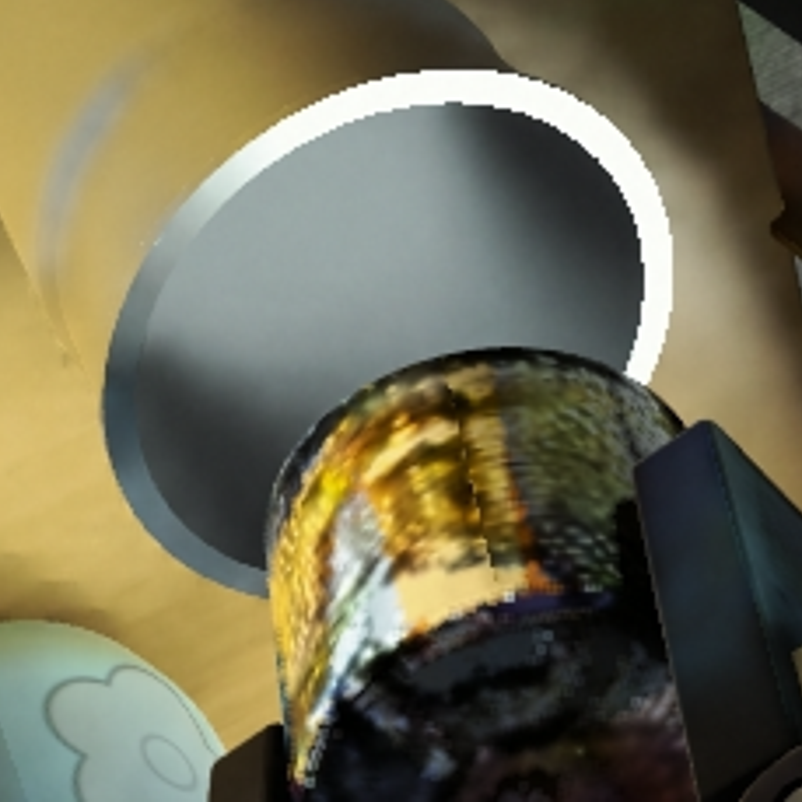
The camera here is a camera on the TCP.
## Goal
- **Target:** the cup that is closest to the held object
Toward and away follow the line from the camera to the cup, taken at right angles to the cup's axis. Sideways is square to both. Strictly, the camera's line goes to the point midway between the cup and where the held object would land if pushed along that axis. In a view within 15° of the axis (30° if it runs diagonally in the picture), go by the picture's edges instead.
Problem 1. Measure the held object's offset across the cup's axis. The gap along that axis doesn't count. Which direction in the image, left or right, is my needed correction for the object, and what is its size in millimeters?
Right, 3 mm
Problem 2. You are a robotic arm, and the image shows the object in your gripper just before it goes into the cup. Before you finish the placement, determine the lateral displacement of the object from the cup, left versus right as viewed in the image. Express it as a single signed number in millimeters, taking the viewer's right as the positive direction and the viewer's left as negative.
-3 mm
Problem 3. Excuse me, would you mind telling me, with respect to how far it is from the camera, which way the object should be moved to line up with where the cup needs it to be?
Nearer the camera
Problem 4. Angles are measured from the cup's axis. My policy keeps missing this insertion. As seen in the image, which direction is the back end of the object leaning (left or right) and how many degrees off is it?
Left, 15 degrees
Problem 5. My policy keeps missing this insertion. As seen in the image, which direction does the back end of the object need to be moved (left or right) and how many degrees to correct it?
Right, 15 degrees
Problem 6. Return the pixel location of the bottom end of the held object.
x=484, y=520
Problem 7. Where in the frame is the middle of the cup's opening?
x=396, y=351
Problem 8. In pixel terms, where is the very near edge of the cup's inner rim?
x=257, y=167
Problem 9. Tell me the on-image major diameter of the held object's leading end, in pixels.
444 px
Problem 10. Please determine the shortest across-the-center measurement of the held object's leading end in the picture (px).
328 px
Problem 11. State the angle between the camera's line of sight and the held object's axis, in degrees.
43°
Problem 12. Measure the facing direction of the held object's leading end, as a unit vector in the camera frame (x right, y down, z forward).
[-0.06, -0.55, 0.83]
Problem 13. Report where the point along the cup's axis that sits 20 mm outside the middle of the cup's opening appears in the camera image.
x=489, y=469
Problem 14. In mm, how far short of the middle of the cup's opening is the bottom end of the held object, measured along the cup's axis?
23 mm
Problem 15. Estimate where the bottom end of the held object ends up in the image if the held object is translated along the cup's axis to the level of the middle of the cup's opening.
x=379, y=379
